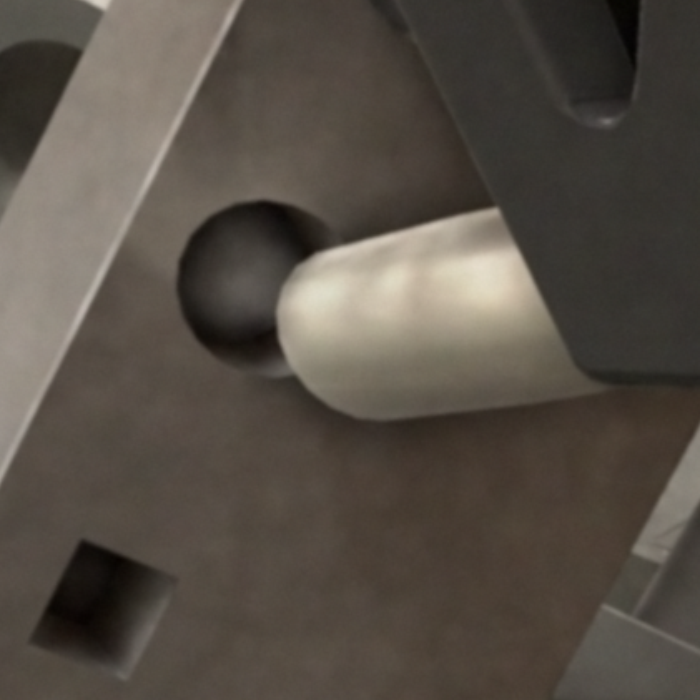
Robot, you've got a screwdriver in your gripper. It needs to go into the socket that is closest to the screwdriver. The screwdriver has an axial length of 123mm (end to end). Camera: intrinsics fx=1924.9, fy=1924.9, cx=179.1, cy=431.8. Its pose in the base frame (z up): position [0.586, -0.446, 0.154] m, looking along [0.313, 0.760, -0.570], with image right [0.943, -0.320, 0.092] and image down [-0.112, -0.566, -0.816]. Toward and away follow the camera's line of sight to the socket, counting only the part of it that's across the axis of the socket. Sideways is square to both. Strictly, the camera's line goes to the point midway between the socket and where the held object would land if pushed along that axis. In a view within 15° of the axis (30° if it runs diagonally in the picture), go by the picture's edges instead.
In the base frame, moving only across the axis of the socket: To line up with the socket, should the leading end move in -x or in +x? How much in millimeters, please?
5.7 mm -x
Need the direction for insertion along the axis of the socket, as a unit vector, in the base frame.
[0.00, 0.95, -0.31]
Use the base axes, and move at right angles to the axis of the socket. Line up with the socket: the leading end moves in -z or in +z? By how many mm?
3.1 mm +z
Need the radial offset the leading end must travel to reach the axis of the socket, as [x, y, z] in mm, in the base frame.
[-5.7, 1.0, 3.1]
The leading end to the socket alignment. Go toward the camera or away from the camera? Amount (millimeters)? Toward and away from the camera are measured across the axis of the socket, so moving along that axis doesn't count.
6.6 mm toward
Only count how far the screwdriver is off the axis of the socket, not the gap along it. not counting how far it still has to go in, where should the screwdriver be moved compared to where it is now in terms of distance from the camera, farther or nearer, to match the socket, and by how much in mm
nearer, 6.6 mm
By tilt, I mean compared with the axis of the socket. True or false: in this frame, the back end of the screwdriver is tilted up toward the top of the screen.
True
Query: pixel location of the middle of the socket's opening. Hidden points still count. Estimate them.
[269, 289]
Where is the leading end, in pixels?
[357, 335]
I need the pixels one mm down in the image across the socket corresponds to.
13.3
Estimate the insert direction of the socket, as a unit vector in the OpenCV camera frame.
[-0.33, -0.29, 0.90]
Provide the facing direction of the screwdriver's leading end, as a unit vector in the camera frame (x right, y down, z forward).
[-0.46, 0.06, 0.89]
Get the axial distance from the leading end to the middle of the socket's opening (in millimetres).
3.6
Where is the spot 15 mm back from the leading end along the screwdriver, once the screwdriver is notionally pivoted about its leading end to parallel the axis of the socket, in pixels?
[449, 389]
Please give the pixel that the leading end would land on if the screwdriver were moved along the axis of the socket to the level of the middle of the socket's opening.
[338, 324]
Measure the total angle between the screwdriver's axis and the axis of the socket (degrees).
21
